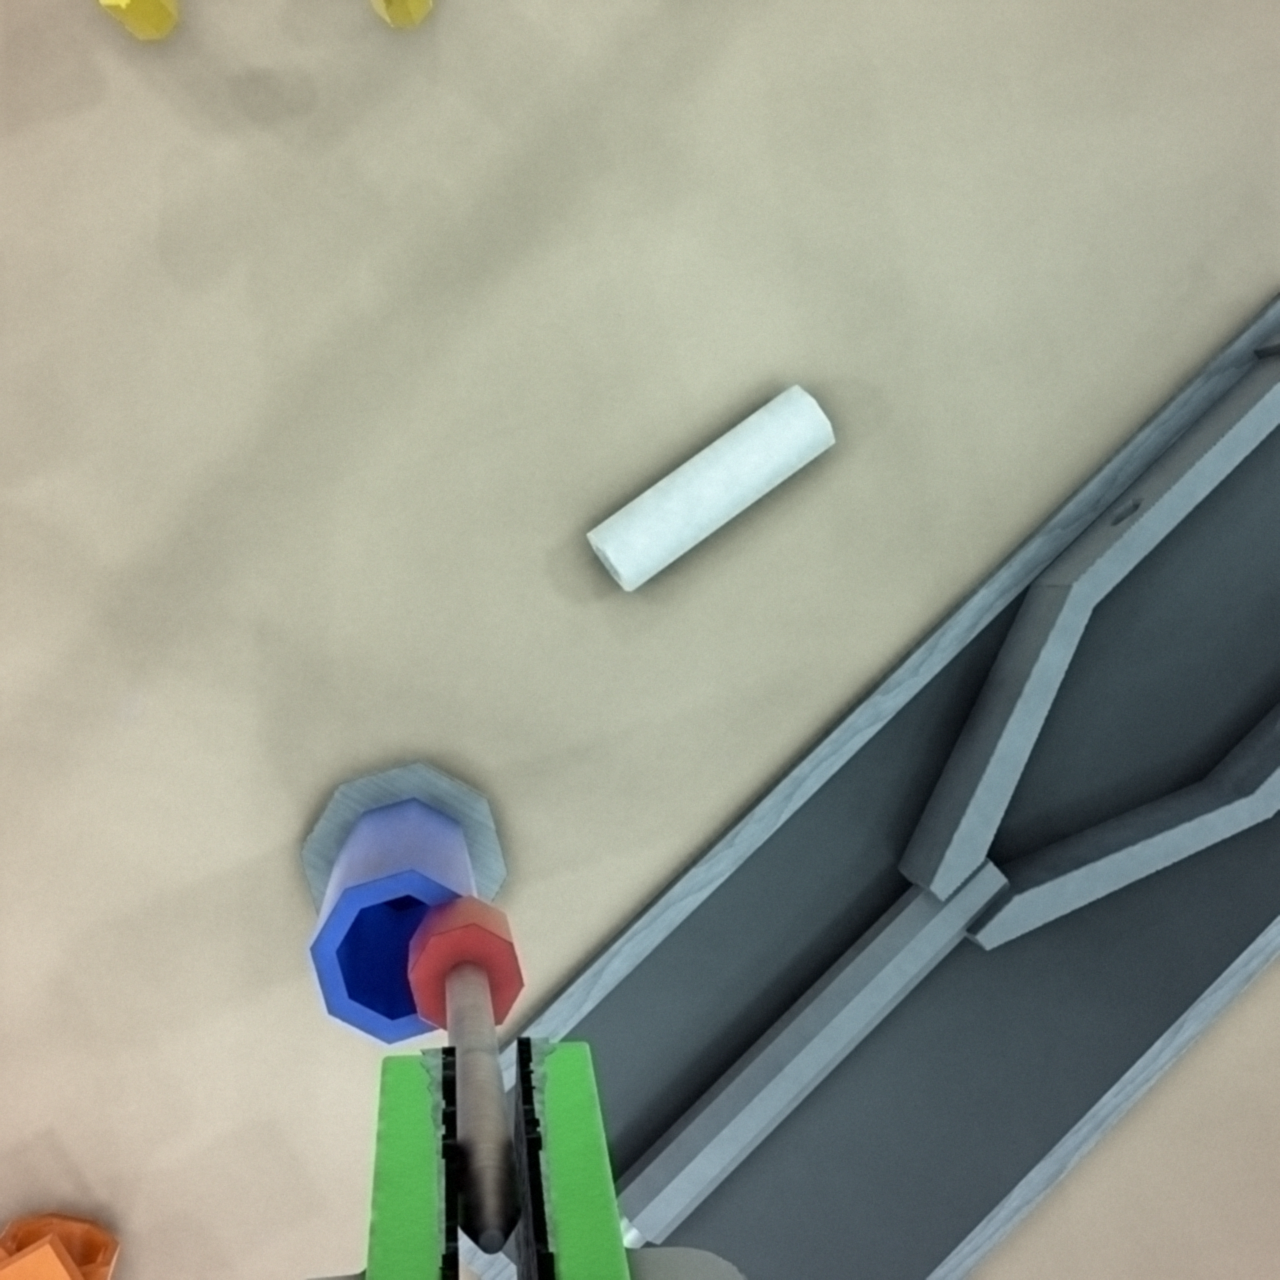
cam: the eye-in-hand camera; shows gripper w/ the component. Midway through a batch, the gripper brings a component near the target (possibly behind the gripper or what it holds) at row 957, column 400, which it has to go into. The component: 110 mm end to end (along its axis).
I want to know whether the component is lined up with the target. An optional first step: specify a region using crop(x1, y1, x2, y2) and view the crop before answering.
crop(220, 760, 690, 1230)
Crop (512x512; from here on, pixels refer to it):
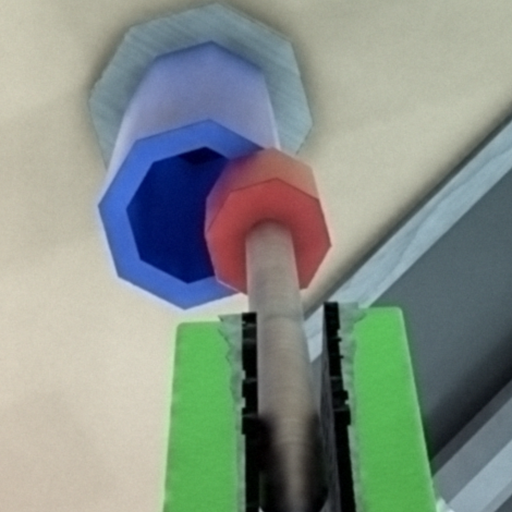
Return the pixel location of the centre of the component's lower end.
(265,203)
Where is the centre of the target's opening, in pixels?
(196,215)
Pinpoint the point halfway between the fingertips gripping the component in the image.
(288,416)
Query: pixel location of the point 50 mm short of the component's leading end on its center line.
(274,304)
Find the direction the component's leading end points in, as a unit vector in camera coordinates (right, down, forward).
[-0.16, -0.04, 0.99]
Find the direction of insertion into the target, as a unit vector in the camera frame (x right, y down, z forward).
[-0.17, -0.05, 0.98]
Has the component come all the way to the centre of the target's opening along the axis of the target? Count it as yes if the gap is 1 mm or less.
Yes
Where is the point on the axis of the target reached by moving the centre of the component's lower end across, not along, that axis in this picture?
(196,215)
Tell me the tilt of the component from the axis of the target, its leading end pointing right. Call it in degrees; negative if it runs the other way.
0
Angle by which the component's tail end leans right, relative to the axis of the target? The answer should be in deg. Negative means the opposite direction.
0
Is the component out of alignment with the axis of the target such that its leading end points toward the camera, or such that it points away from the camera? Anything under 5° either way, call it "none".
none
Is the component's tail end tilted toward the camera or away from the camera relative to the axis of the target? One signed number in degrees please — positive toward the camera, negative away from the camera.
1
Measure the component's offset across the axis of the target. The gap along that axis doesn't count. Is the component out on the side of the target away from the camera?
No
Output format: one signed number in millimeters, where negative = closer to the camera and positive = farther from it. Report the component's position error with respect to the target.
-1
